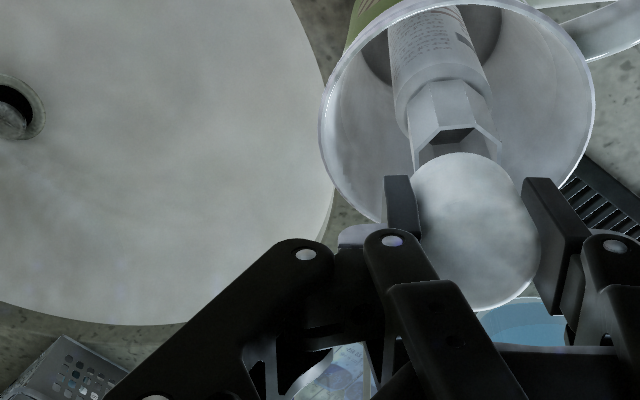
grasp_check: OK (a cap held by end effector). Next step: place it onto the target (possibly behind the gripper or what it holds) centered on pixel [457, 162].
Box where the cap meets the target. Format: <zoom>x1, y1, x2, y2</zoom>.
<zoom>330, 30, 640, 340</zoom>
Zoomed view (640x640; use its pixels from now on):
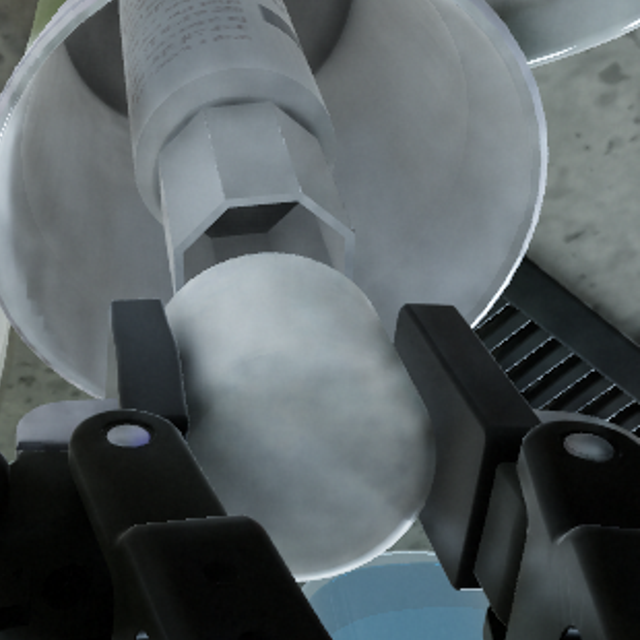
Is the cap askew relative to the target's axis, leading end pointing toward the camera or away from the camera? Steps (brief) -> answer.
If it were straight, the cap would be seen about 37° from end-on
It's seen about 25° from end-on
Its back end leans 37 - 25 = 12° toward the camera, so its leading end points away from the camera
Final answer: away
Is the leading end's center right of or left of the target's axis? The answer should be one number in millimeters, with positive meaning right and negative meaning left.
-3.3
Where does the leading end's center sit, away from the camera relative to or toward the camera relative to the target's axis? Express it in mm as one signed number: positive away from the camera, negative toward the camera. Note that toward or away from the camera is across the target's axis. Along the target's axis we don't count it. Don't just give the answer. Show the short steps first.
Leading end at [262, 358], target at [263, 272]
Gap along the axis ≈ 14.2 mm
Pushed straight on, it lands at [249, 305]
Its miss has a component of 28.2 px away from the camera
Scale that way ≈ 5.36 px/mm
Offset = 28.2 / 5.36 = 5.3 mm
Final answer: 5.3
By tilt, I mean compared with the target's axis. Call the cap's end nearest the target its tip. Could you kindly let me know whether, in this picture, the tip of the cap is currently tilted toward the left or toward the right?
The tip is tilted toward the left.
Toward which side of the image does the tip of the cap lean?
Left
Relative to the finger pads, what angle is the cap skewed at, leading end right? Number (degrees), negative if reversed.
1
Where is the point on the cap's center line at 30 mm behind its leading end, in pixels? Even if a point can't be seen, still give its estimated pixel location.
[296, 456]
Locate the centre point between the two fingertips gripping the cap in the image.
[269, 363]
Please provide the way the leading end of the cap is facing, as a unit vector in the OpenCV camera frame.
[0.07, -0.40, 0.91]
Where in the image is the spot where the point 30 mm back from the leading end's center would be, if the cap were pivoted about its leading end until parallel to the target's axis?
[295, 498]
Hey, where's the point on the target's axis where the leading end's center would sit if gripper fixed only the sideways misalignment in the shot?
[277, 325]
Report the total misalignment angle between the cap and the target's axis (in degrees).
12 deg
